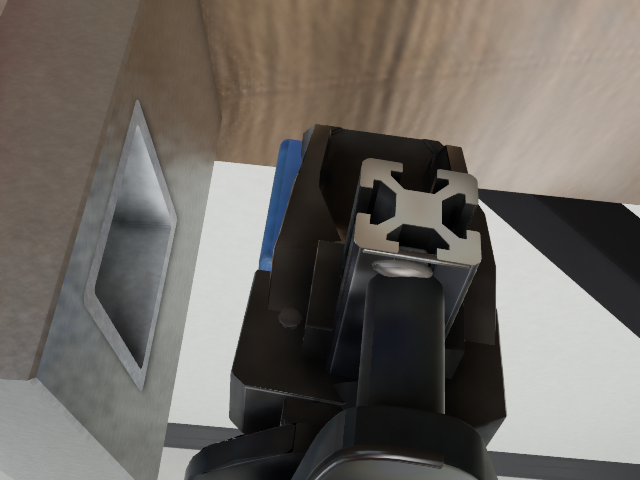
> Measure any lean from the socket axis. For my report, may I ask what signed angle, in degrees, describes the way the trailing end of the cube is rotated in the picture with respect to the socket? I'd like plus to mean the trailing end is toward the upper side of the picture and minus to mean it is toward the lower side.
-5°
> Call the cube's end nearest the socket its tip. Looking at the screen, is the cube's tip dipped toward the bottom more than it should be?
No
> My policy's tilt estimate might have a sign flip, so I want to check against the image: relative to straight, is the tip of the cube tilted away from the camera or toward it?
The tip is tilted toward the camera.
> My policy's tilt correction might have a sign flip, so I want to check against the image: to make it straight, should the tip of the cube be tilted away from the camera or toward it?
The tip should be tilted away from the camera.
